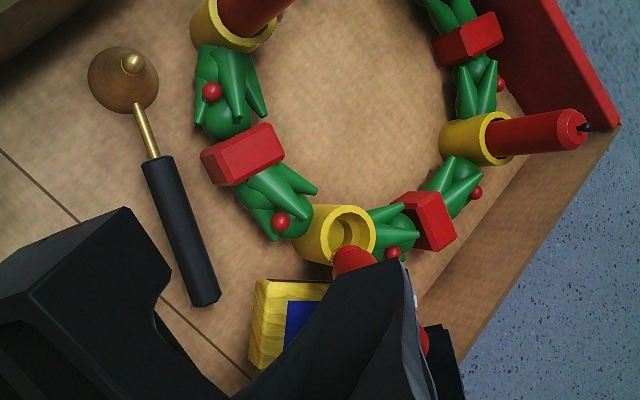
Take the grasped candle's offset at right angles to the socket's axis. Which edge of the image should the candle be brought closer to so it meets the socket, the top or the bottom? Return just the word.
top
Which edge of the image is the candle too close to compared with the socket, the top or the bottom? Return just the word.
bottom
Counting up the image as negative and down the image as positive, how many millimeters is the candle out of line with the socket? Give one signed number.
+8 mm
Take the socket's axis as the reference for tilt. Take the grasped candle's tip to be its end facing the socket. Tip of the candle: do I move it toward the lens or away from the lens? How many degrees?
Toward the lens, 14°
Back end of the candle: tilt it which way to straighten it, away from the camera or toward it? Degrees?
Away from the camera, 14°
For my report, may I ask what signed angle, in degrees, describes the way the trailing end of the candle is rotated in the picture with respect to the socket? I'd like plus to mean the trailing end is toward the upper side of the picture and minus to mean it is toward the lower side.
-19°
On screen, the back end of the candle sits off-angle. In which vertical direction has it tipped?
Down
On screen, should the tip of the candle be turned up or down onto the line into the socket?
down
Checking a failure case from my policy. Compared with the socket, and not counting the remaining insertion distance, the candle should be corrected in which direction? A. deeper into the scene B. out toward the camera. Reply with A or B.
A
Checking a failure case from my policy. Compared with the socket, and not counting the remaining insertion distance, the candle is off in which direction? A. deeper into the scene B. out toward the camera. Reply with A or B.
B
